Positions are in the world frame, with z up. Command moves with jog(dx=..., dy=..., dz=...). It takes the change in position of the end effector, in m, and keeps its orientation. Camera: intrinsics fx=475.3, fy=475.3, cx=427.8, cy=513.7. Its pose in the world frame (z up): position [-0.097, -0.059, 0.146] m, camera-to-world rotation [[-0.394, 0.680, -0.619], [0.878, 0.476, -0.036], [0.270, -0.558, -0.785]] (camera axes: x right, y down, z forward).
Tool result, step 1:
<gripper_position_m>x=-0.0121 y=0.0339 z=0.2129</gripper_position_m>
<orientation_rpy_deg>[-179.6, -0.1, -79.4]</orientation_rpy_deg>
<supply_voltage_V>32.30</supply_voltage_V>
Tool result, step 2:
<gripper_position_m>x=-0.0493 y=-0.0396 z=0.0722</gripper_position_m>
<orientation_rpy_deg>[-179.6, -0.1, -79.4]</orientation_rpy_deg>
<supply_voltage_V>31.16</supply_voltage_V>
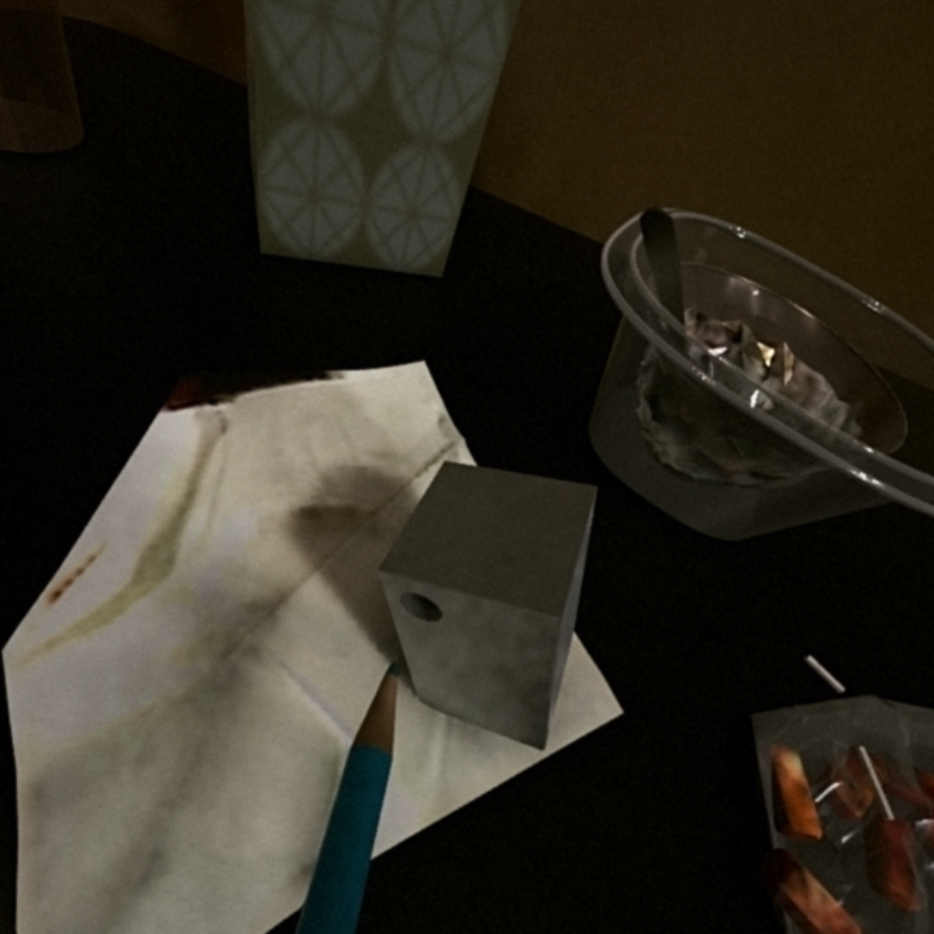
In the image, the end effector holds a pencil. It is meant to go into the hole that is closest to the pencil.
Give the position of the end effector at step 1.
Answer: x=-0.0121 y=0.0339 z=0.2129

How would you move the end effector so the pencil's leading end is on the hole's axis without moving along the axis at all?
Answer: jog(dx=0.0000, dy=0.0003, dz=-0.0020)
